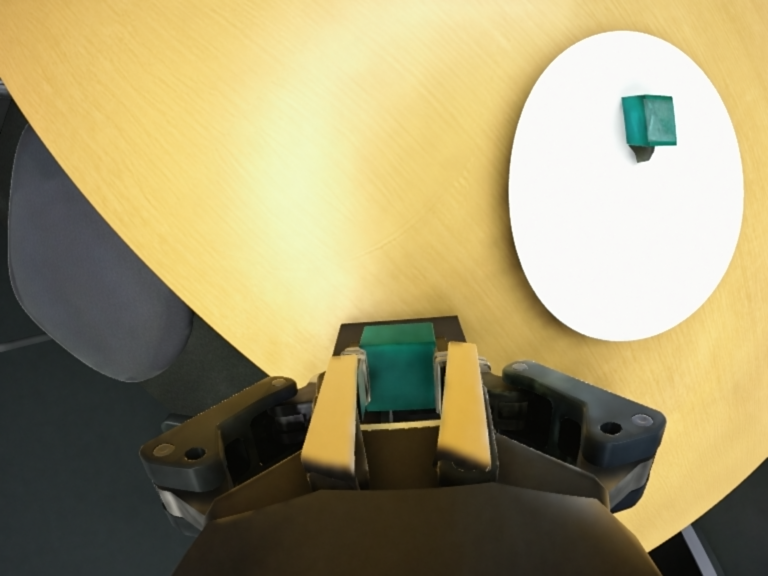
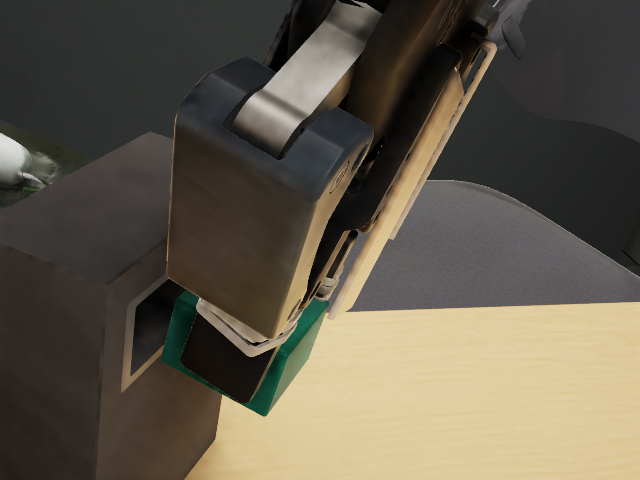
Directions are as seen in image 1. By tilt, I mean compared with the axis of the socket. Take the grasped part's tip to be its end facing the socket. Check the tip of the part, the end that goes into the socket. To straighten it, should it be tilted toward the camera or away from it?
Away from it
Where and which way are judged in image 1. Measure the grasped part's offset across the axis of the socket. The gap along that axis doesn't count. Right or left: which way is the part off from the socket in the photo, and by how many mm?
Left, 10.2 mm
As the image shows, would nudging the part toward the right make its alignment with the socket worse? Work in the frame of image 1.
No
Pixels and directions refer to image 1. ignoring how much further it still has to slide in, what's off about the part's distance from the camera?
it's too far
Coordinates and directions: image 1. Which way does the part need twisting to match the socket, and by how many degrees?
Counterclockwise, 2°
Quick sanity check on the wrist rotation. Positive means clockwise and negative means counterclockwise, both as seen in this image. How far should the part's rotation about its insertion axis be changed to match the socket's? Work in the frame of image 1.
-2°
